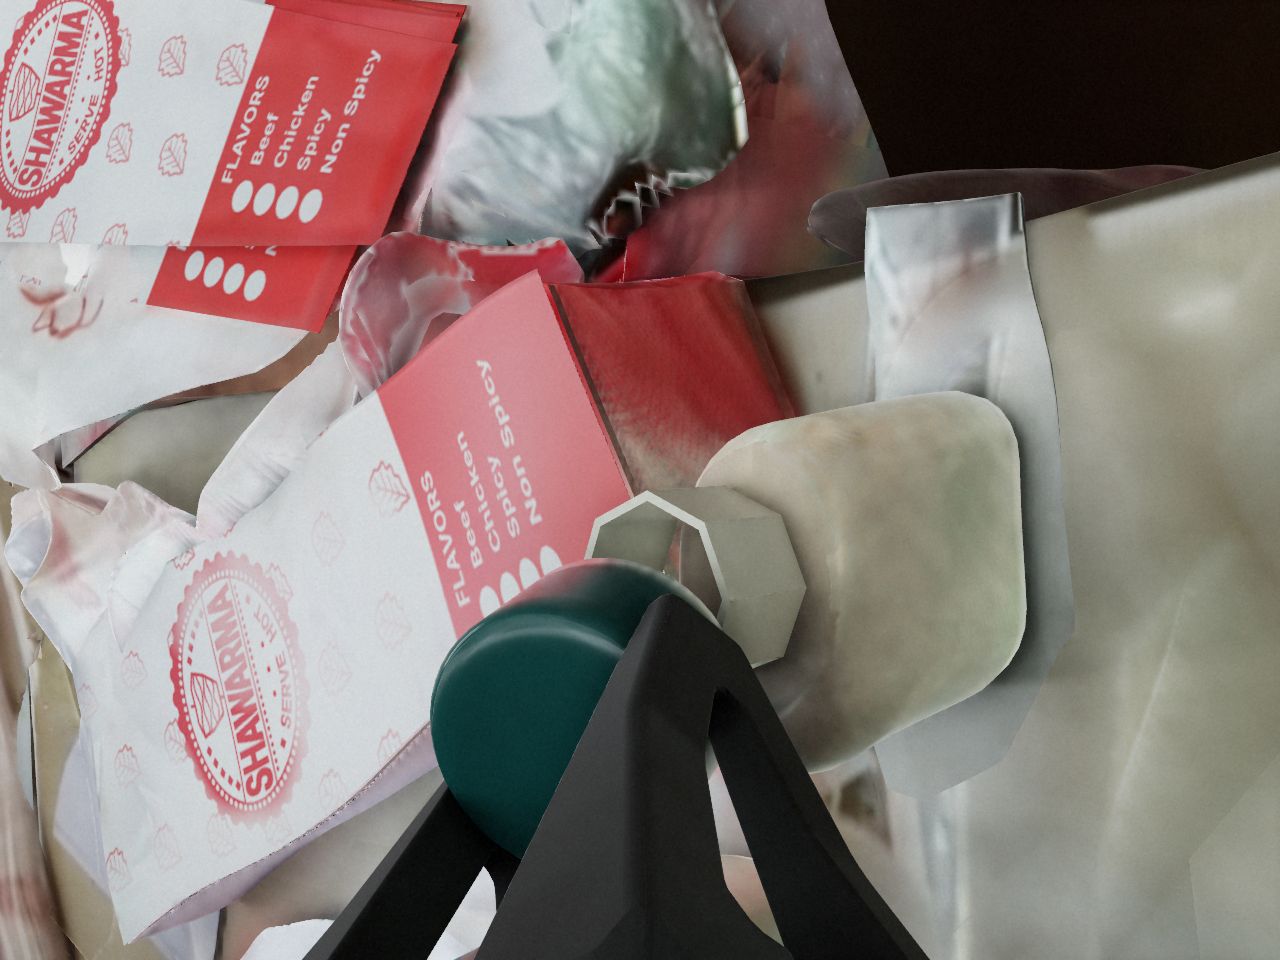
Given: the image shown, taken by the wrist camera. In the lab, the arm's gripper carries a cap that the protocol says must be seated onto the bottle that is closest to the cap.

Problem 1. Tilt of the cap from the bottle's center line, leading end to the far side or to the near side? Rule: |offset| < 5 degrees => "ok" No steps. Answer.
far side
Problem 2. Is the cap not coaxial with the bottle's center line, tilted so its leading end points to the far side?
yes
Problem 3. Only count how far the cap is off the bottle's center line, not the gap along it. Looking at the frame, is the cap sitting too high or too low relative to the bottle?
Too low
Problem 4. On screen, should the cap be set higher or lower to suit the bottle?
higher
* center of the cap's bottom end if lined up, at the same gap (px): (595, 601)
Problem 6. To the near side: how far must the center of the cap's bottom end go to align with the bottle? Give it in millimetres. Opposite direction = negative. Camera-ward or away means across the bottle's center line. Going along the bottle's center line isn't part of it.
-1
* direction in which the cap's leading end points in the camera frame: [0.34, -0.22, 0.91]
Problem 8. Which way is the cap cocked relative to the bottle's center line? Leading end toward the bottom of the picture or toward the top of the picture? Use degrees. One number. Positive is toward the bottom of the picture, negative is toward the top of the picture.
-15
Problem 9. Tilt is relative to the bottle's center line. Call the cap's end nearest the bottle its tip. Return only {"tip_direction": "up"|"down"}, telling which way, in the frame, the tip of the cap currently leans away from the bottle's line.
{"tip_direction": "up"}
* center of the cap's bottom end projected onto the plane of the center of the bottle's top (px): (670, 670)
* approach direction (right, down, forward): [0.67, -0.03, 0.74]
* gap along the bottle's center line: 11 mm
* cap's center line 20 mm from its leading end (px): (559, 741)
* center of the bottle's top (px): (648, 593)
